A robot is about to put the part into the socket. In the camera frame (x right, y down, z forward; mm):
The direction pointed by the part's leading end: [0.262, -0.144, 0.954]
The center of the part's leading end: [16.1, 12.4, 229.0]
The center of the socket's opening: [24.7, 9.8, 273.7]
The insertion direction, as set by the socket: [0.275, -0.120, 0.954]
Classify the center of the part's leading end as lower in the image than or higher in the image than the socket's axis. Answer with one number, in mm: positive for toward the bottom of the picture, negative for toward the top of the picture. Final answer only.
-3.0
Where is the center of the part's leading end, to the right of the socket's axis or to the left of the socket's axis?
Right
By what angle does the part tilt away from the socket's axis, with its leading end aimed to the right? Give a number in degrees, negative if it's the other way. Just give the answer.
-1
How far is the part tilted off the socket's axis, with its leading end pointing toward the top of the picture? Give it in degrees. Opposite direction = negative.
1
